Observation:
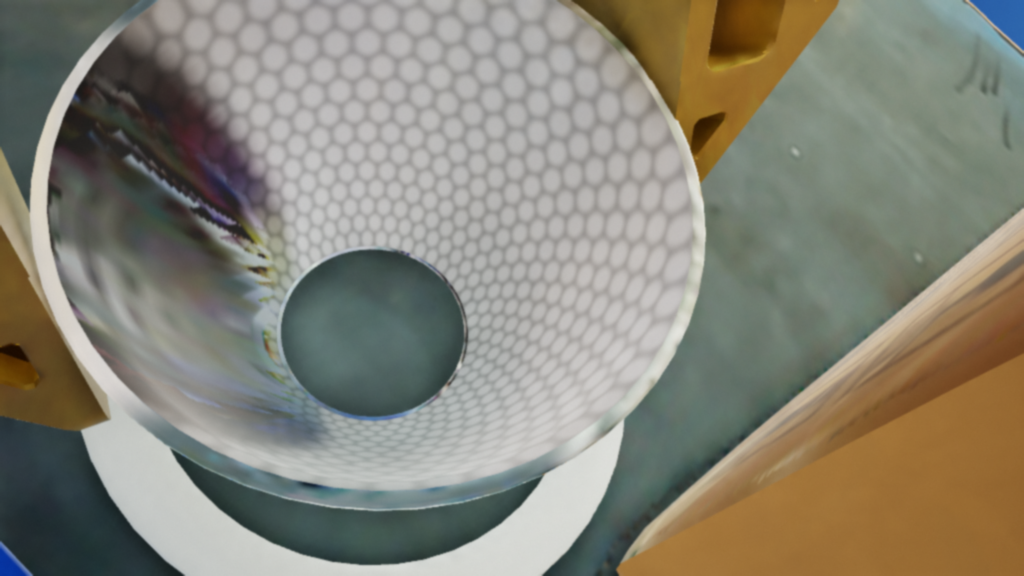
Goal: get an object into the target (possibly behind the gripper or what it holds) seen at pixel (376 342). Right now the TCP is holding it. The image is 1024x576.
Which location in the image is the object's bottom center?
(374,329)

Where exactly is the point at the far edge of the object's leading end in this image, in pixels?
(410,245)

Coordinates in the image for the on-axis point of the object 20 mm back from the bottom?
(380,273)

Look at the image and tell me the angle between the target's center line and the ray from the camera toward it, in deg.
28

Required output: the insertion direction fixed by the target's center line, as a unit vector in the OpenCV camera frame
[-0.32, 0.49, 0.81]

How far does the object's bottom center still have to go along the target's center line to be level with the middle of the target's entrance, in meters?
0.0036 m

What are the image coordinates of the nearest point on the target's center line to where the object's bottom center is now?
(381,332)

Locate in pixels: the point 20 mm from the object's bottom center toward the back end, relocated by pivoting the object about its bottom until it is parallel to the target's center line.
(401,266)

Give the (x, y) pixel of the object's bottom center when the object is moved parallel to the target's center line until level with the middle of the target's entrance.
(369,339)

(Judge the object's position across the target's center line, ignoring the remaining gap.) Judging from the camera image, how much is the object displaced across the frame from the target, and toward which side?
1.2 mm toward the left

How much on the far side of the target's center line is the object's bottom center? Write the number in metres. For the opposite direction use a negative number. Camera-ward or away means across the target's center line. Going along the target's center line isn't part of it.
0.0001

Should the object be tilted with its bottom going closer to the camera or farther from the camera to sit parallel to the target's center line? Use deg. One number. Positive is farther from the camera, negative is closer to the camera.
-7
